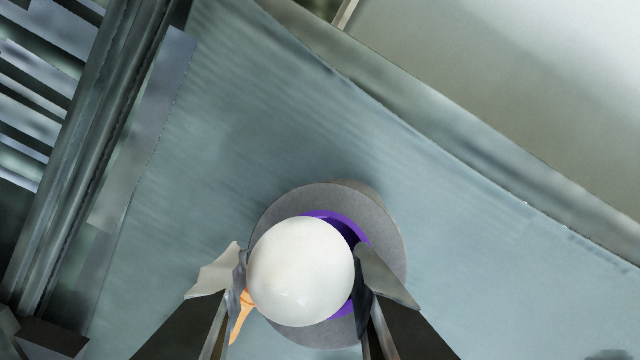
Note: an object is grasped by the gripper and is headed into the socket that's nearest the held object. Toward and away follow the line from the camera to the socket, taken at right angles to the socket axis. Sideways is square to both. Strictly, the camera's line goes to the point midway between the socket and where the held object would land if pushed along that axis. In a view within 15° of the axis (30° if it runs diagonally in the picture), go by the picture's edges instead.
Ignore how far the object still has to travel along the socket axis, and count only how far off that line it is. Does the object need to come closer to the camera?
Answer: Yes.
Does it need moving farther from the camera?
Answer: No.
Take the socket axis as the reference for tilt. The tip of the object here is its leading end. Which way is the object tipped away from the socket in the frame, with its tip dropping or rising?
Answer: rising
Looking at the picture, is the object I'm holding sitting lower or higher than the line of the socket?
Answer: higher
